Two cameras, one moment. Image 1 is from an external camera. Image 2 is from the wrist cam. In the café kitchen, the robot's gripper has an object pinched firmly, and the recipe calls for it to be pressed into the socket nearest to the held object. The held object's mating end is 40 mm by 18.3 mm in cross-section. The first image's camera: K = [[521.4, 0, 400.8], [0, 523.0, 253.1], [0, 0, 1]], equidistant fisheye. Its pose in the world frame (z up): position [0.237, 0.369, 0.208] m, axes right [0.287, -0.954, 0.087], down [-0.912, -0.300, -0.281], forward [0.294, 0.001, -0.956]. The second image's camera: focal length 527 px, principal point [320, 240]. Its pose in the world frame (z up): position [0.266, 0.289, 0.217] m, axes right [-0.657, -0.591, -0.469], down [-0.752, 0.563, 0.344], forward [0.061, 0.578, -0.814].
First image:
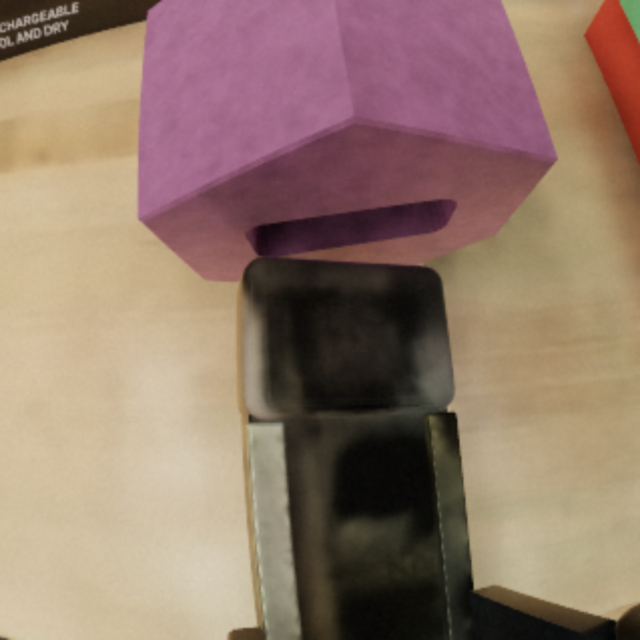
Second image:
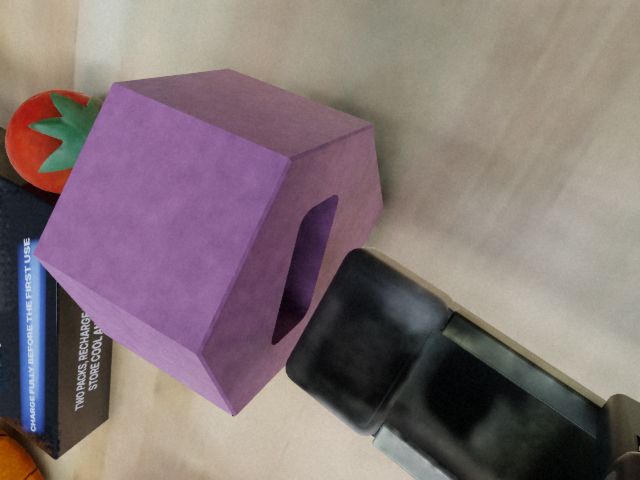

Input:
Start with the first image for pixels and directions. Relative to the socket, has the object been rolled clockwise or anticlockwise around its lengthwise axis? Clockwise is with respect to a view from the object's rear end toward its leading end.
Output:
Clockwise

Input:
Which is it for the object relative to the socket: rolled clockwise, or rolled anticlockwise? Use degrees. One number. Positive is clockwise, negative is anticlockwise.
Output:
19

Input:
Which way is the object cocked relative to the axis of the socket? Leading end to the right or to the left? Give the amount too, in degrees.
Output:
6° right

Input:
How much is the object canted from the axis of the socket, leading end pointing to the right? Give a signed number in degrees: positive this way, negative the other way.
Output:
6

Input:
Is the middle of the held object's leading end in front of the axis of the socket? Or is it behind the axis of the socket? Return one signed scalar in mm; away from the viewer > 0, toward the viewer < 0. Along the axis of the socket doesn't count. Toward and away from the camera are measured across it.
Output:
-4.0

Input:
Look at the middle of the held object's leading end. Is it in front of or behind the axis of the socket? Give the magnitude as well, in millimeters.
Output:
4.0 mm in front

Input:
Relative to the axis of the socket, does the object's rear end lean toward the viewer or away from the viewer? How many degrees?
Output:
6° toward

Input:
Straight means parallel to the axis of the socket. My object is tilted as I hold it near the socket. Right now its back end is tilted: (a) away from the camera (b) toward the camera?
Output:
b

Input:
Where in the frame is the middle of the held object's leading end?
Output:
[340, 270]

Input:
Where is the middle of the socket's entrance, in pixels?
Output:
[352, 229]

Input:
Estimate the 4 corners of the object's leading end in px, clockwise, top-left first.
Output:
[253, 248], [441, 262], [408, 287], [241, 278]

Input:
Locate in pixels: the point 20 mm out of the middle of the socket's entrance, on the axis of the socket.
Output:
[368, 322]

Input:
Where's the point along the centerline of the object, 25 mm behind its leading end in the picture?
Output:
[348, 396]

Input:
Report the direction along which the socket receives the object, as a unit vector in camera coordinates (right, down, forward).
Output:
[-0.18, -0.95, 0.26]

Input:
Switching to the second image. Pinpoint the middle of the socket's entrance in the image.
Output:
[304, 271]

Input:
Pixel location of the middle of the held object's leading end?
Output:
[324, 304]

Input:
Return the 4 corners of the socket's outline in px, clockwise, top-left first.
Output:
[301, 214], [341, 190], [307, 315], [269, 351]

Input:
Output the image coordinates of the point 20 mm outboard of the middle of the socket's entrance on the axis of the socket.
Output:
[369, 303]

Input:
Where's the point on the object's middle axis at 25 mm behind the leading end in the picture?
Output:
[402, 361]

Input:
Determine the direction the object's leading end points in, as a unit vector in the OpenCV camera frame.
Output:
[-0.78, -0.52, 0.35]

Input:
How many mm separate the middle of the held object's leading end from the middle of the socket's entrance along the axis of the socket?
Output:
9.4 mm

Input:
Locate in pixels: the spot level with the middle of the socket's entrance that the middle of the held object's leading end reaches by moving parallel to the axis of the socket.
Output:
[294, 289]

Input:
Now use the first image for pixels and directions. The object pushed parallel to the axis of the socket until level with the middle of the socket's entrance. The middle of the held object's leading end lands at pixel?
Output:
[333, 226]
